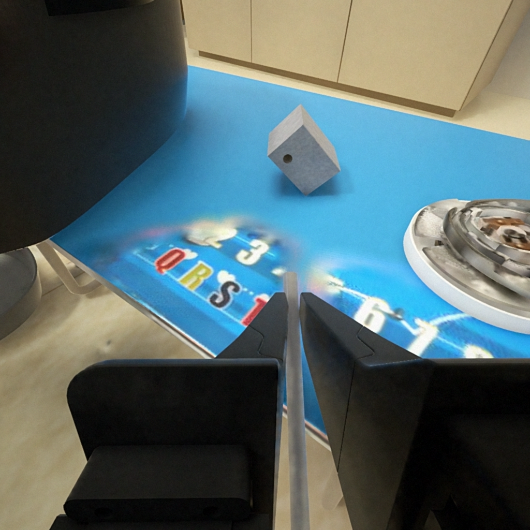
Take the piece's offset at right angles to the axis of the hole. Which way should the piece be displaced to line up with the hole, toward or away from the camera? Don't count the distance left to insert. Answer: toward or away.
away
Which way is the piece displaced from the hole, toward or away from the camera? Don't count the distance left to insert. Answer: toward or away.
toward
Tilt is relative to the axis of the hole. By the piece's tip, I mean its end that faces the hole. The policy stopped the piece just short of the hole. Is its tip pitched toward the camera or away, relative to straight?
Its tip is pitched toward the camera.
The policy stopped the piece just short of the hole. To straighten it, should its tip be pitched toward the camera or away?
Its tip should be pitched away from the camera.
